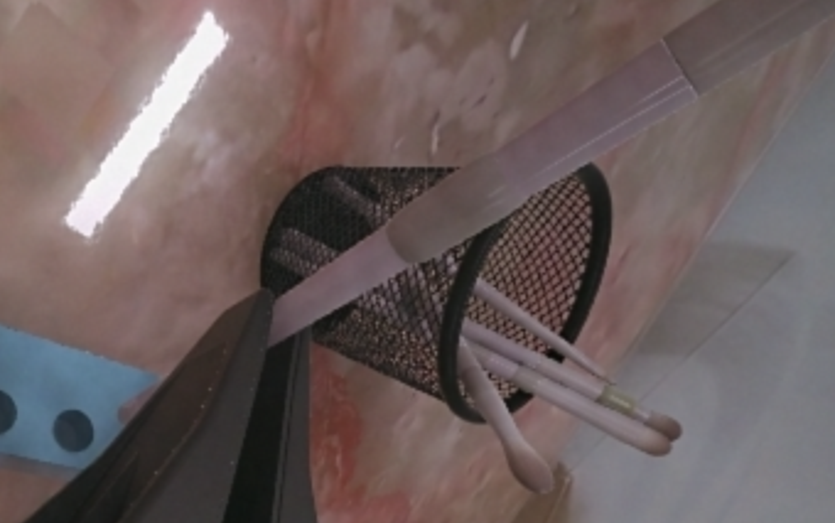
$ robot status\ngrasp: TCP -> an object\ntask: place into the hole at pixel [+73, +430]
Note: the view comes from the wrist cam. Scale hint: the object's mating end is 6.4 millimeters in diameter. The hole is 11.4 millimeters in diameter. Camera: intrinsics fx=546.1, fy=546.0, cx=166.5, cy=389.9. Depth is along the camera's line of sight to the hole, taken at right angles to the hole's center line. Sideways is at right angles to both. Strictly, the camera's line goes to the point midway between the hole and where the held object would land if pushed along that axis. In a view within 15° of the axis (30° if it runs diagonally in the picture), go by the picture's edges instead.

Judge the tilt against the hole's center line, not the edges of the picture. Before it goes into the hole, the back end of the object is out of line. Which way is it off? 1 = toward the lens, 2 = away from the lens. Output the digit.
2

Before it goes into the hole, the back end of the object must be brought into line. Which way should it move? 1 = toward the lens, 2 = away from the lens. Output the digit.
1

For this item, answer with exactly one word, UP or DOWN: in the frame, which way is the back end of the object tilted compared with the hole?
UP

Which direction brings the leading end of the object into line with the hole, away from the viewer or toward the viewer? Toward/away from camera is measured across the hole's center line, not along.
toward

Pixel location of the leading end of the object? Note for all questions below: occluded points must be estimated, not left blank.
[123, 418]

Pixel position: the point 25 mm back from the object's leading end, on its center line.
[181, 381]

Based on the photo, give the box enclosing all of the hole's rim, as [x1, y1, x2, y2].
[52, 409, 93, 452]

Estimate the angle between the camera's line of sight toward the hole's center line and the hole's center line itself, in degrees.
26

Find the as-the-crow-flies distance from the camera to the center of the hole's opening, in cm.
14.4 cm

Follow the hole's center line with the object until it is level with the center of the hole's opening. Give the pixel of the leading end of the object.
[100, 428]

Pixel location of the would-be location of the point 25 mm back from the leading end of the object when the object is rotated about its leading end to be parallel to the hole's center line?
[179, 393]

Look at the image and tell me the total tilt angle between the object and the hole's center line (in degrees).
7
